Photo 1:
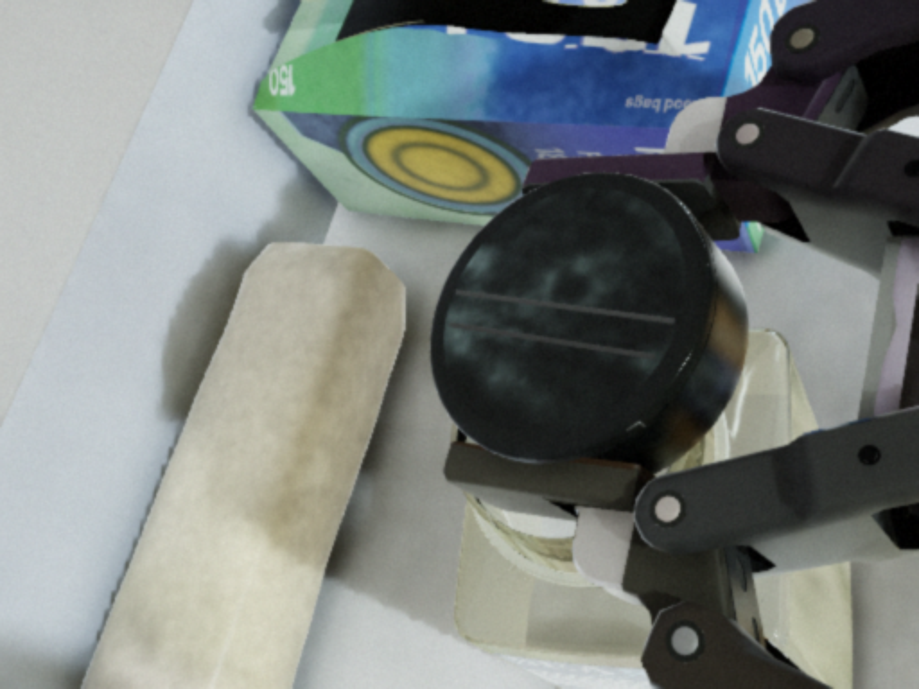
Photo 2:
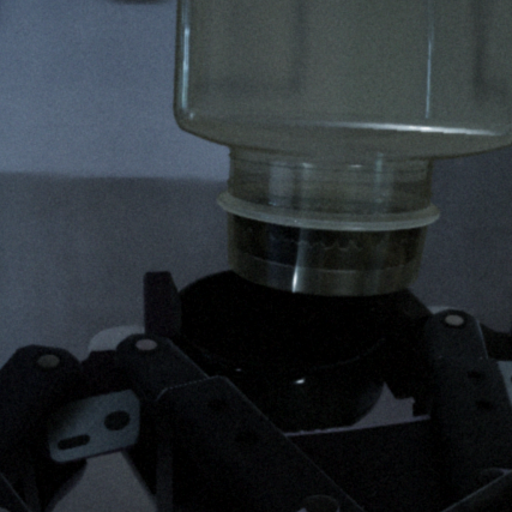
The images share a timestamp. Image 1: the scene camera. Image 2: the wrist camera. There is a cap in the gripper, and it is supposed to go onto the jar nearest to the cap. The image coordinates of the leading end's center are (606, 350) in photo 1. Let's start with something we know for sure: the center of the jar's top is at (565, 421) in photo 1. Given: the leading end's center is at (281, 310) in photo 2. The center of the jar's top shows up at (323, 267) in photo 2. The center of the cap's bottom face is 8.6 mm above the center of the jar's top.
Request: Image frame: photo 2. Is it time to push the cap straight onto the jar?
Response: No. Swing the cap's back end 9° nearer to the camera, pivoting on its leading end. Shift the cap 9.4 mm to the right and 11.1 mm further from the camera. Then slide it straight on.
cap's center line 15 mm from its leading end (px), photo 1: (569, 317)
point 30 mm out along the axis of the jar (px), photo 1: (508, 356)
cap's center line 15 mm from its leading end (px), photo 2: (276, 362)
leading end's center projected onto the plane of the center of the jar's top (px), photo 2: (284, 276)
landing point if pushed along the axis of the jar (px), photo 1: (619, 369)
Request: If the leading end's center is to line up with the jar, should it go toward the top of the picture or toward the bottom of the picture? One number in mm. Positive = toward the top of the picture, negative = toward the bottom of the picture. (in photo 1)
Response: -9.0
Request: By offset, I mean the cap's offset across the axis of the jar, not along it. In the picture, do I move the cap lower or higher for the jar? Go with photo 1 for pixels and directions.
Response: Move it lower in the picture.
